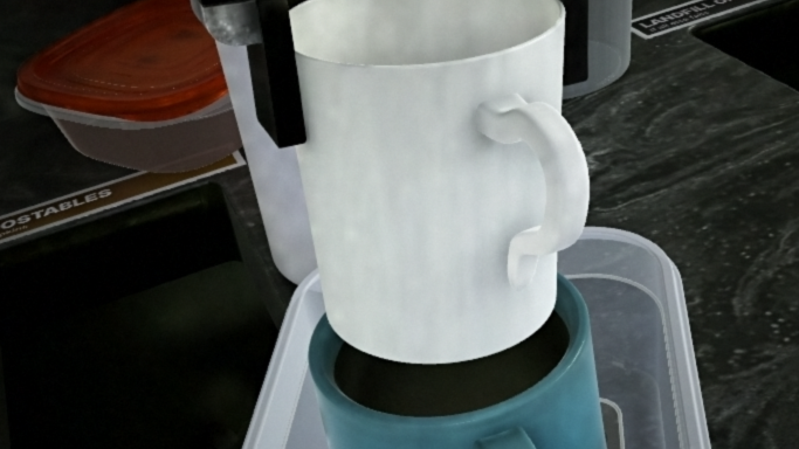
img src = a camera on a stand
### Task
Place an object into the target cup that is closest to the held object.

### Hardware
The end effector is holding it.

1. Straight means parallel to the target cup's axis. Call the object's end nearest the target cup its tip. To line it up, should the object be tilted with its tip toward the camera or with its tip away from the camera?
Tilt it 3° with its tip away from the camera.

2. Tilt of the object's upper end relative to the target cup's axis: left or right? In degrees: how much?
right, 5°

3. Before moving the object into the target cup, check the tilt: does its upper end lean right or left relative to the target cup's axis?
right
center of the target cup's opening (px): (446, 327)
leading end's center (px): (440, 298)
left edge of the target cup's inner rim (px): (318, 351)
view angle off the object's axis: 58°
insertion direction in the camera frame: [0.15, 0.84, 0.52]
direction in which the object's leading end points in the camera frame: [0.07, 0.88, 0.47]
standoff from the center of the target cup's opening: 10.5 mm
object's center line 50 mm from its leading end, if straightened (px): (411, 143)
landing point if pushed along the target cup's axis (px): (446, 327)
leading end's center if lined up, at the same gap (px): (441, 298)
